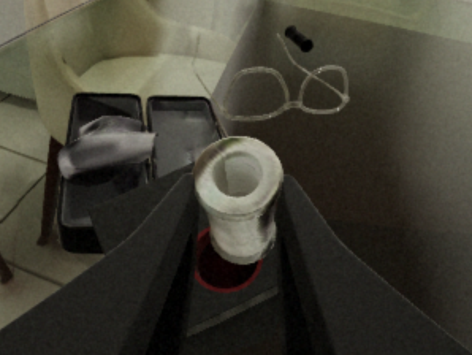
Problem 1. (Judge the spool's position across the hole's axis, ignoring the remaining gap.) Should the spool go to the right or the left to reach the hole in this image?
The left
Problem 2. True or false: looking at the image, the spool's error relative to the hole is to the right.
True
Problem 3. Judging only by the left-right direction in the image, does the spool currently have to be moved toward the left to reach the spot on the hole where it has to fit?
Yes
